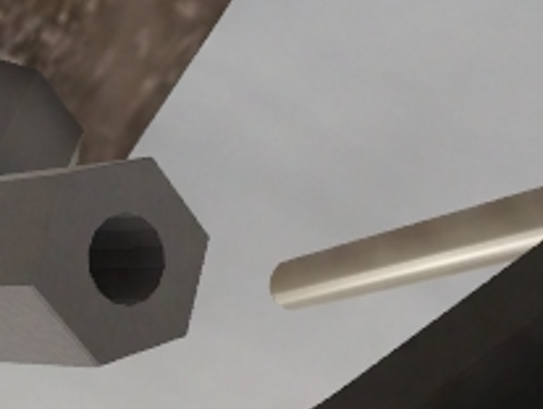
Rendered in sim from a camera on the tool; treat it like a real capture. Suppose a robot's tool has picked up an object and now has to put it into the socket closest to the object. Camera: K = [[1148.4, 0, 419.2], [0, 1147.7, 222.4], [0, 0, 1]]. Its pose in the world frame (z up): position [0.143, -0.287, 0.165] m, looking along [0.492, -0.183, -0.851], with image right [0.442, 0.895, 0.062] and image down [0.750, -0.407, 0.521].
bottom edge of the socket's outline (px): (128, 306)
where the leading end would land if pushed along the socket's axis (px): (106, 289)

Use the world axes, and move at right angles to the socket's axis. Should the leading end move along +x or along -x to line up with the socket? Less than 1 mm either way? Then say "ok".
ok
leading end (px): (286, 287)
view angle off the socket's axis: 37°
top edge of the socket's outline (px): (126, 212)

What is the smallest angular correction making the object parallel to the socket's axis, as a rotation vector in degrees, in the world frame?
[-2, 7, -11]
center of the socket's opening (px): (127, 259)
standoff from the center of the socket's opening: 27 mm
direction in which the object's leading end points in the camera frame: [-0.64, 0.18, 0.75]
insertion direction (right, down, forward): [-0.78, 0.04, 0.63]
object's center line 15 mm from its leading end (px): (389, 260)

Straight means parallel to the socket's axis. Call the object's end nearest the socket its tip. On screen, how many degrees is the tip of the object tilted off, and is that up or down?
8°, down

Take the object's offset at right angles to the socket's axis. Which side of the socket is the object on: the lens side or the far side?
the lens side

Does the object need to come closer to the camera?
No.
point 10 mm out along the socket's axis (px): (189, 256)

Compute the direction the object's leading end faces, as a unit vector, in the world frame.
[0.23, -0.78, -0.58]

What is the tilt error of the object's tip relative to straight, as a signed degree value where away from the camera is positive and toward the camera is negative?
+11°
